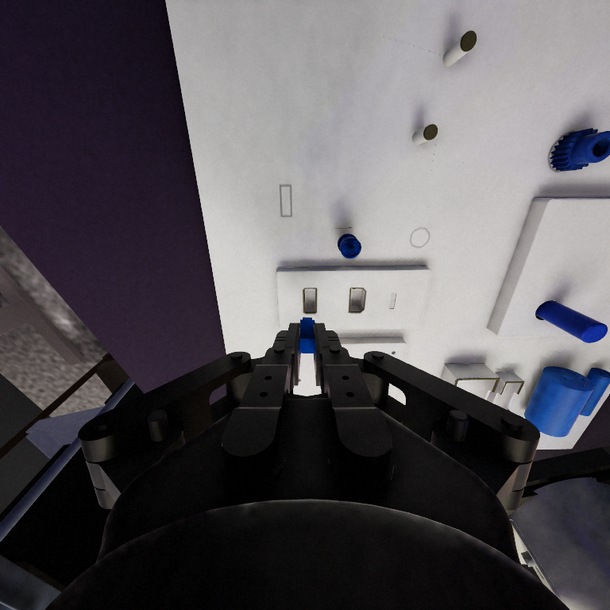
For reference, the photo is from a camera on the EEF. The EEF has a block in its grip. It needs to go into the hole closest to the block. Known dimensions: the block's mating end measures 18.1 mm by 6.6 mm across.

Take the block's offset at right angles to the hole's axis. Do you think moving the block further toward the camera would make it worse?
No
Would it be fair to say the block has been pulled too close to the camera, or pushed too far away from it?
pushed
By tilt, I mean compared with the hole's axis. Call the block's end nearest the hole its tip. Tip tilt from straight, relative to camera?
9° away from the camera.
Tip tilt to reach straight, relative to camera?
9° toward the camera.
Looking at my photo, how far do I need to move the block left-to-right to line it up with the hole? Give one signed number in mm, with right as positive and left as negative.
+3.4 mm
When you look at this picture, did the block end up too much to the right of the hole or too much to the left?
left
